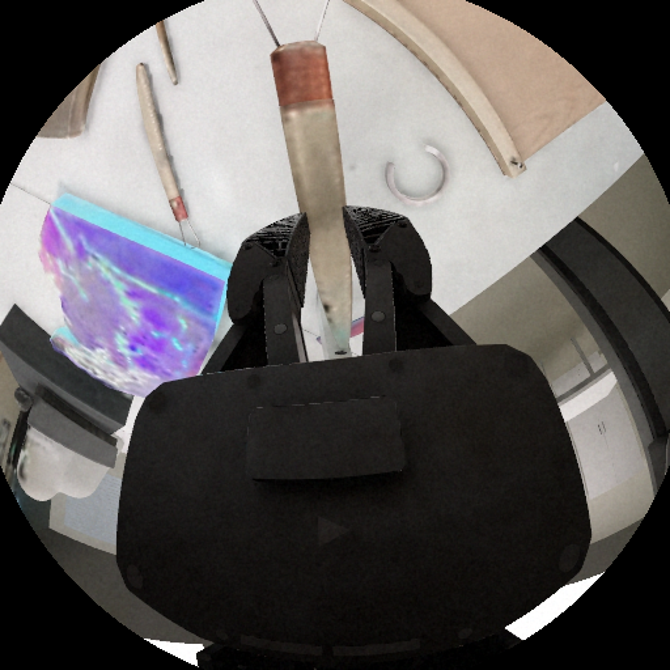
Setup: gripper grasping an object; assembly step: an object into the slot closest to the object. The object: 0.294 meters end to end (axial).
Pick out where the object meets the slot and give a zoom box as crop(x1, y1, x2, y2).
crop(270, 260, 410, 400)
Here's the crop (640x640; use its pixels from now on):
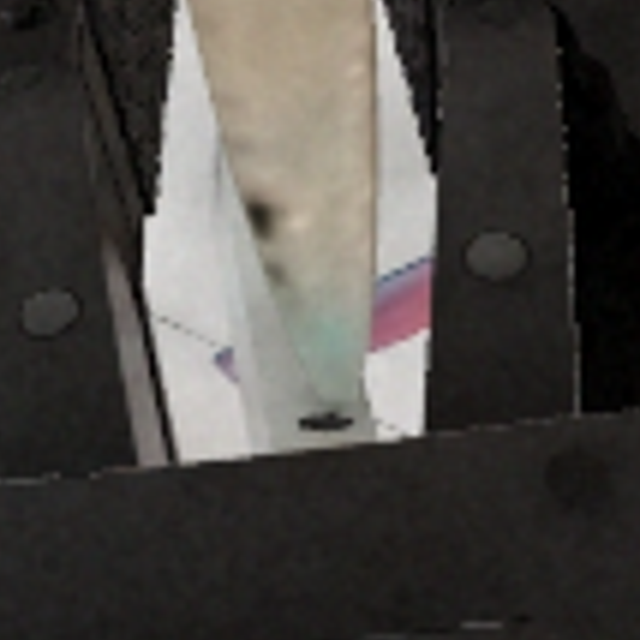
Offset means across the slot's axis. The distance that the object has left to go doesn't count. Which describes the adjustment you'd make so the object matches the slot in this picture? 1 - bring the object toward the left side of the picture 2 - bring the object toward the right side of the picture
1
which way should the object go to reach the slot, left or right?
left
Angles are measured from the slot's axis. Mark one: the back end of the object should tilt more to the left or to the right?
right
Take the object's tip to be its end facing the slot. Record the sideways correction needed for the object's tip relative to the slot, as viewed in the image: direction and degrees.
Left, 10°
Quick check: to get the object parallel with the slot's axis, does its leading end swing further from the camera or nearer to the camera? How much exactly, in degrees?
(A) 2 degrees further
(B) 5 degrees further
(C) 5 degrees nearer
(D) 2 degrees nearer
D
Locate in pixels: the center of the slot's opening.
(325, 422)
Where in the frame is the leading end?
(341, 409)
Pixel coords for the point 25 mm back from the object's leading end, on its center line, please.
(330, 335)
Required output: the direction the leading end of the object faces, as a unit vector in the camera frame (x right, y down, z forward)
[0.11, 0.64, 0.76]
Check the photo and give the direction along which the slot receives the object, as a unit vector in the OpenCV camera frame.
[-0.07, 0.65, 0.76]
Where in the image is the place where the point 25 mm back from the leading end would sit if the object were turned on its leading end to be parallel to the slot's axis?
(353, 334)
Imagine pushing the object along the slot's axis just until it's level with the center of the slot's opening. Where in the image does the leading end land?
(340, 416)
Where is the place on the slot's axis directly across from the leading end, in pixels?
(326, 416)
